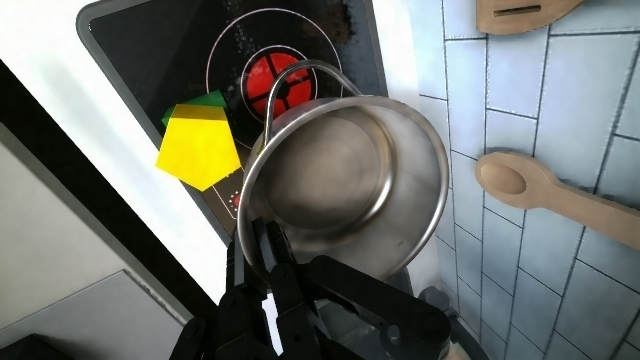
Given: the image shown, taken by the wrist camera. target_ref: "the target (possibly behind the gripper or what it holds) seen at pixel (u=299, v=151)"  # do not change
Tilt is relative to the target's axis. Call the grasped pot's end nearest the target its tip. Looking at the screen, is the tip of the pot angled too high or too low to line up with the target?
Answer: Too low
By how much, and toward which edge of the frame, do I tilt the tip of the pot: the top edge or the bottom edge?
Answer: 2° toward the top edge
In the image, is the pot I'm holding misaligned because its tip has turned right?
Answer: Yes
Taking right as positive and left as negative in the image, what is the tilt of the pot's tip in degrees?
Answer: 3°
